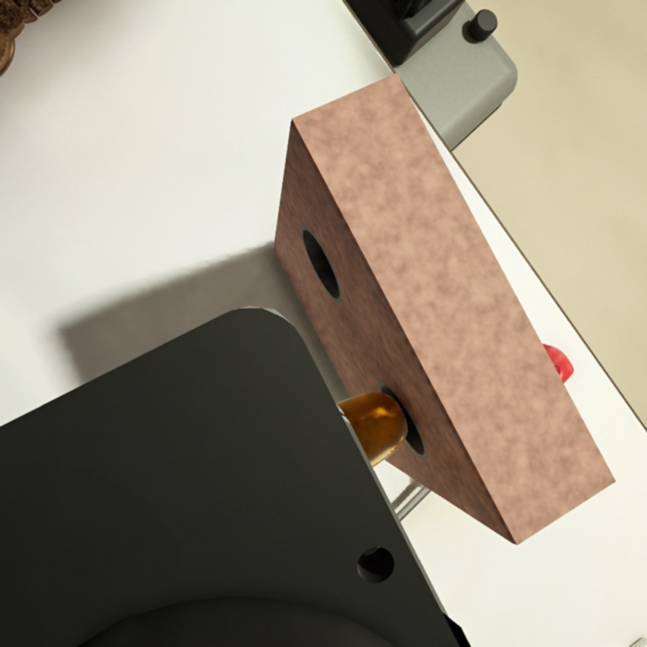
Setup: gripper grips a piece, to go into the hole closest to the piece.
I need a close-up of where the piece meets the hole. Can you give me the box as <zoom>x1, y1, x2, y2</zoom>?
<zoom>320, 330, 470, 480</zoom>
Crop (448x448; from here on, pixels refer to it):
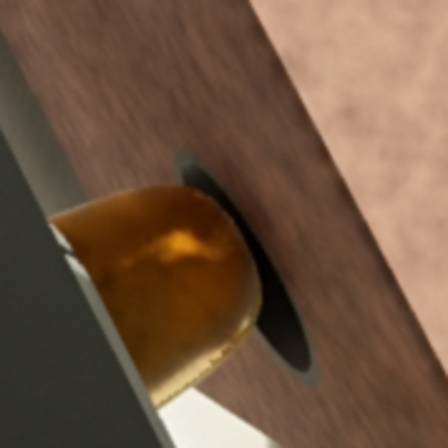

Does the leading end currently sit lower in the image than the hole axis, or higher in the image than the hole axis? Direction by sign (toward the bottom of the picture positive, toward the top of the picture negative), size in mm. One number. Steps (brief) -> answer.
Leading end at (238, 240), hole at (243, 266)
Gap along the axis ≈ 0.8 mm
Pushed straight in, it lands at (244, 237)
Its miss has a component of 24.8 px toward the top of the picture
Scale that way ≈ 9.58 px/mm
Offset = 24.8 / 9.58 = 2.6 mm
=> -2.6

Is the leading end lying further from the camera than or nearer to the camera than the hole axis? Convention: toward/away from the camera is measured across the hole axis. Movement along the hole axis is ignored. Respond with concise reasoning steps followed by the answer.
Leading end at (238, 240), hole at (243, 266)
Gap along the axis ≈ 0.8 mm
Pushed straight in, it lands at (244, 237)
Its miss has a component of 15.3 px nearer to the camera
Scale that way ≈ 2.0 px/mm
Offset = 15.3 / 2.0 = 7.6 mm
=> Nearer
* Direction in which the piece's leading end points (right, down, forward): [0.88, -0.44, 0.14]
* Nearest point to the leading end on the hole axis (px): (237, 269)
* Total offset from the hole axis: 8.1 mm
